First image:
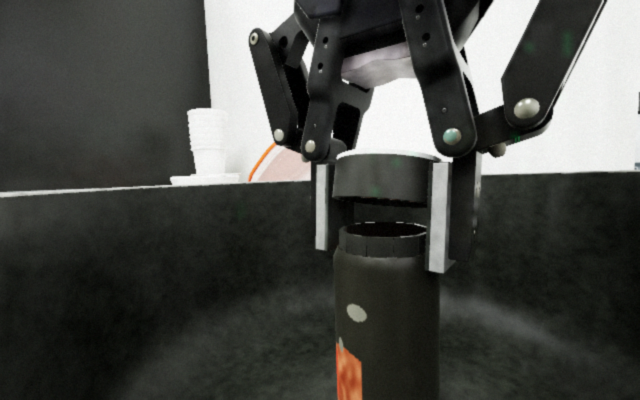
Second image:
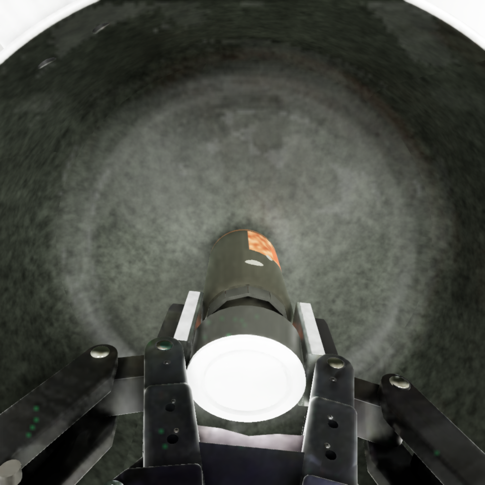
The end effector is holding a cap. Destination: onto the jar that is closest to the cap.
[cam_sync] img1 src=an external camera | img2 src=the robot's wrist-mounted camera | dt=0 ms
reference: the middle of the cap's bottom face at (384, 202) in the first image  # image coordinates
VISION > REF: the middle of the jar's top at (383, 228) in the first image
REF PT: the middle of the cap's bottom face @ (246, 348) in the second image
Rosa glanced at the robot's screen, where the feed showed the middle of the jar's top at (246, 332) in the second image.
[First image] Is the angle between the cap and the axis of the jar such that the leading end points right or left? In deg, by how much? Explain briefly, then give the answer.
Leading end at (384, 202)
10 mm back along its center line: (386, 177)
If it were straight, that would be at (383, 177)
The difference has a component of 2.7 px right
At about 2.6 px/mm, that's 2.7 / 2.6 = 1.0 mm
Its rear end leans asin(1.0 / 10) = 6° that way, so its leading end points left
So: 6 deg left
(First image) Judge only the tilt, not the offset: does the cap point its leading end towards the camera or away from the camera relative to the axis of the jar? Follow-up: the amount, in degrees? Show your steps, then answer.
If it were straight, the cap would be seen about 85° from end-on
It's seen about 94° from end-on
Its rear end leans 94 - 85 = 9° away from the camera, so its leading end points towards the camera
So: 9 deg towards
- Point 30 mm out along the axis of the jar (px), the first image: (382, 152)
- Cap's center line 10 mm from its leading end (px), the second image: (246, 368)
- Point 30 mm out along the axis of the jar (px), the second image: (249, 382)
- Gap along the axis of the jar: 10.3 mm
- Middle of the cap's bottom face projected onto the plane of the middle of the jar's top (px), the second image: (245, 333)
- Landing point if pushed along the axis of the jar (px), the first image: (384, 228)
